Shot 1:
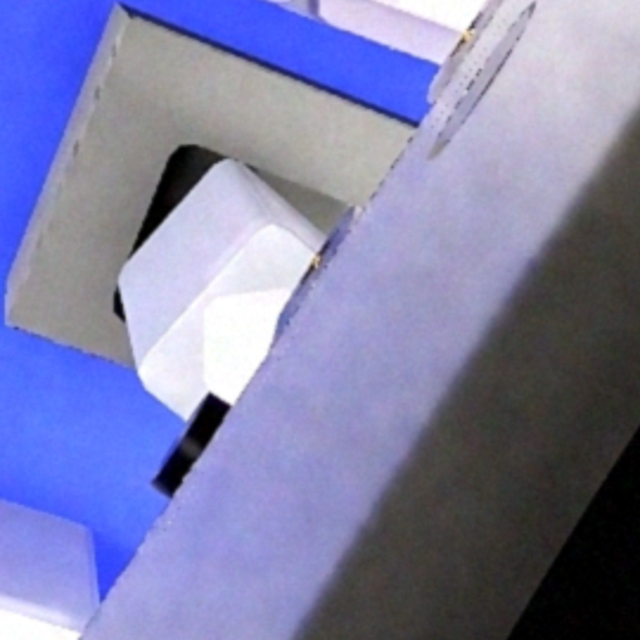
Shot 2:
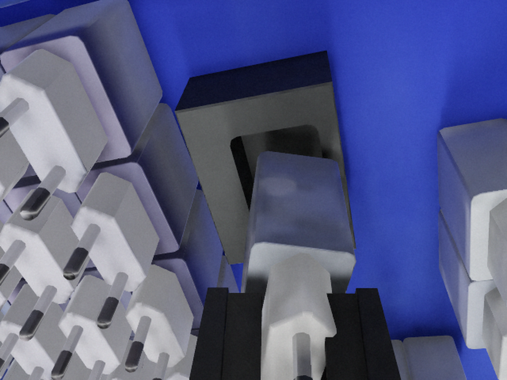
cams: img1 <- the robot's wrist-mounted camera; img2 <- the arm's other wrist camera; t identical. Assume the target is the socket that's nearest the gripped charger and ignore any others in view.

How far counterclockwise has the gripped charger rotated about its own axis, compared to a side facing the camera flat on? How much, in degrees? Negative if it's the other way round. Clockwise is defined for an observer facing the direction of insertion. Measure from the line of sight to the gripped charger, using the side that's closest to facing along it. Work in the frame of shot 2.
-11
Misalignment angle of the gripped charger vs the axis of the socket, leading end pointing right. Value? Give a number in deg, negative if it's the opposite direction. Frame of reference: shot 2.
-1
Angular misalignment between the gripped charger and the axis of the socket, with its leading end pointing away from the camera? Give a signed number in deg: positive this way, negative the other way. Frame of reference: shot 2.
0
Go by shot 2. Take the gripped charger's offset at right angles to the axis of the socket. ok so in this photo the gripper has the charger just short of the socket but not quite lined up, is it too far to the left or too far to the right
too far to the right
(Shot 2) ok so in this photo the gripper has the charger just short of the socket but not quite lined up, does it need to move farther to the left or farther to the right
farther to the left
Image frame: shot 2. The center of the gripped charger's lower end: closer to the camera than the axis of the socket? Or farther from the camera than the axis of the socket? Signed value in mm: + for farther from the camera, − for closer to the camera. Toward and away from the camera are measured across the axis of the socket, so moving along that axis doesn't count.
+1.1
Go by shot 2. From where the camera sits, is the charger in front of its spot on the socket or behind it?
behind
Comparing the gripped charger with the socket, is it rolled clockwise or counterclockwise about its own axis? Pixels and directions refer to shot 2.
Clockwise
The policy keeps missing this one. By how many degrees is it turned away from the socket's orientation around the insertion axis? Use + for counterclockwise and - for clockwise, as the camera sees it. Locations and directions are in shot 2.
-20°
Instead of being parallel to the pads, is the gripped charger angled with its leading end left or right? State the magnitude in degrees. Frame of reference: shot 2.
0°
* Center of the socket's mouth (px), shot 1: (269, 274)
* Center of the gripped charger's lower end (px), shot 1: (265, 297)
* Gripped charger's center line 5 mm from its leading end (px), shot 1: (270, 307)
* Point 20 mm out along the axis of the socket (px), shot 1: (291, 308)
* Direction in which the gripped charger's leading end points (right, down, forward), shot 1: [-0.15, -0.20, 0.97]
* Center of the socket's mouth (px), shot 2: (283, 183)
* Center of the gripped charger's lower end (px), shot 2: (289, 203)
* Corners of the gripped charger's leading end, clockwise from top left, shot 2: (258, 148), (340, 159), (316, 250), (245, 242)
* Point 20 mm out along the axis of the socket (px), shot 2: (282, 220)
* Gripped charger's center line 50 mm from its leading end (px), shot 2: (292, 327)
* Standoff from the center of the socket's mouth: 9.5 mm
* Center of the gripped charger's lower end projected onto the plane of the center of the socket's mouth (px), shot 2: (289, 186)
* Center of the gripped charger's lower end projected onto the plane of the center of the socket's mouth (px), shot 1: (255, 281)
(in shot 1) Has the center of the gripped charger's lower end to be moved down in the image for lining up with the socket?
No
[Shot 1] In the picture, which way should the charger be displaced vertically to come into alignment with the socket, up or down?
Up
